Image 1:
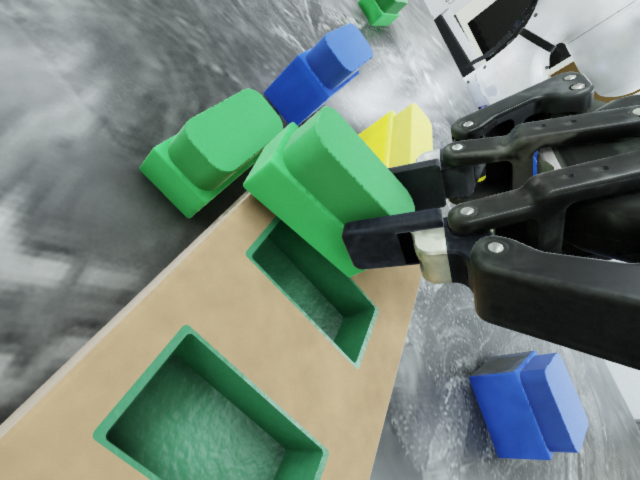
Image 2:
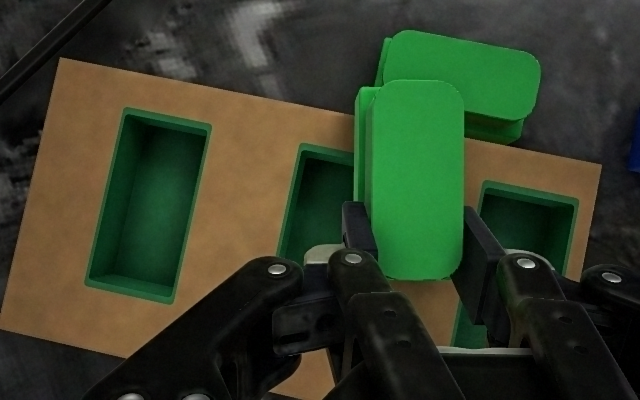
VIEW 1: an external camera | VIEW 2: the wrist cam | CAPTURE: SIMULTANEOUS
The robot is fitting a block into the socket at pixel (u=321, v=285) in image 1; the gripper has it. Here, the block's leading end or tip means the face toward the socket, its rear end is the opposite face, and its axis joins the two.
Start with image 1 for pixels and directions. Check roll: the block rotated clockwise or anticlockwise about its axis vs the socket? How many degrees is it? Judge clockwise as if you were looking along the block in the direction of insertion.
anticlockwise, 11 degrees
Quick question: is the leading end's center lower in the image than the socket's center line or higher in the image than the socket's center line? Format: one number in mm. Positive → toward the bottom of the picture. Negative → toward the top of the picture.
-31.1
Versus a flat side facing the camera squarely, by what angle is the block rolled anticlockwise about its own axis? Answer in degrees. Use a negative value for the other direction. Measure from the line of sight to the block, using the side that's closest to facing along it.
25
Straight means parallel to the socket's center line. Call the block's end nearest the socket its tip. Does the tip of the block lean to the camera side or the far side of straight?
It leans to the camera side, by 4°.
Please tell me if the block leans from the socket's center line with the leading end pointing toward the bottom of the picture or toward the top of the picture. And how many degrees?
down, 1 degree
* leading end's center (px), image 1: (308, 212)
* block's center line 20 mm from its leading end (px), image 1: (341, 190)
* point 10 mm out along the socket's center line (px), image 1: (337, 279)
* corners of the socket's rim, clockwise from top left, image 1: (288, 210), (375, 308), (355, 364), (250, 256)
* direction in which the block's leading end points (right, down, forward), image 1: [-0.70, 0.40, 0.59]
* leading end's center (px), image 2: (397, 186)
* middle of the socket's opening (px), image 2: (326, 243)
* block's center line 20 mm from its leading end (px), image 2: (407, 182)
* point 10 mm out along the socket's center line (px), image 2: (325, 243)
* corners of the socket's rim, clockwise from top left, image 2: (301, 149), (387, 166), (352, 338), (265, 319)
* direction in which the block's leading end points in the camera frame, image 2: [-0.03, 0.03, 1.00]
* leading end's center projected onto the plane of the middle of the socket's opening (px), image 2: (396, 187)
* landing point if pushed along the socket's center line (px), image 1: (302, 216)
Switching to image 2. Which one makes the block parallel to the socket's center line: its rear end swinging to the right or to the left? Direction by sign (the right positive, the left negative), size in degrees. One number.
-4
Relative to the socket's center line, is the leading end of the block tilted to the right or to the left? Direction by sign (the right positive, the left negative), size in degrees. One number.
-4
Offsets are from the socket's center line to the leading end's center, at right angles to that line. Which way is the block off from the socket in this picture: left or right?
right
